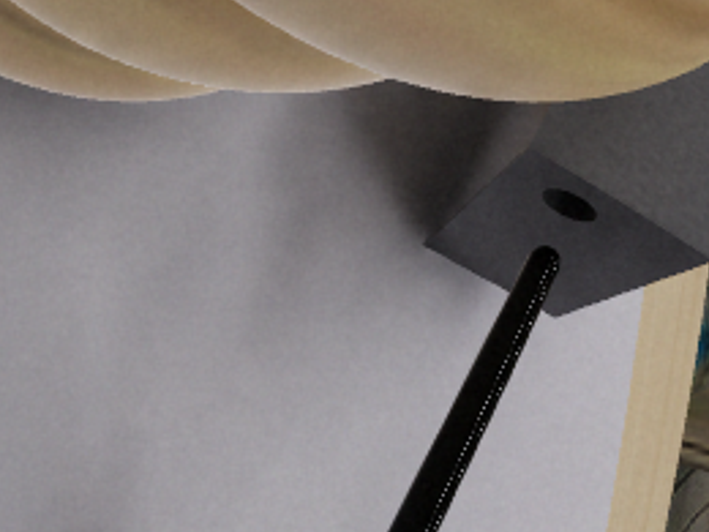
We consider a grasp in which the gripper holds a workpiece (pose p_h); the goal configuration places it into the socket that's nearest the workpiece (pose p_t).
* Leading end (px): (550, 248)
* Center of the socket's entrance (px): (569, 205)
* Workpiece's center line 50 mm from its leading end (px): (420, 517)
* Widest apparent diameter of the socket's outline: 59 px
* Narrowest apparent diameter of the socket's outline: 24 px
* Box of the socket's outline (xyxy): [542, 188, 596, 221]
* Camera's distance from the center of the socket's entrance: 14.2 cm
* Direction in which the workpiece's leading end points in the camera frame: [0.43, -0.86, 0.27]
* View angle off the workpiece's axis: 61 degrees
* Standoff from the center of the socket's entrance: 6 mm
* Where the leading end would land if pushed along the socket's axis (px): (563, 219)
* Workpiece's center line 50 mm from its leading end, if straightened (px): (422, 522)
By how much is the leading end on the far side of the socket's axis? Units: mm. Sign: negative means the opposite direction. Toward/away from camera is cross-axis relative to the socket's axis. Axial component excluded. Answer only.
6
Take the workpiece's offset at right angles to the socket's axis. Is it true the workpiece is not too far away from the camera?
No
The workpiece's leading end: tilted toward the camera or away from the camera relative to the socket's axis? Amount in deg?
Away, 8 degrees
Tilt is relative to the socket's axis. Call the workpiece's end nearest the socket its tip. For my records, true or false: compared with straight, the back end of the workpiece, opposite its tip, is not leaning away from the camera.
True
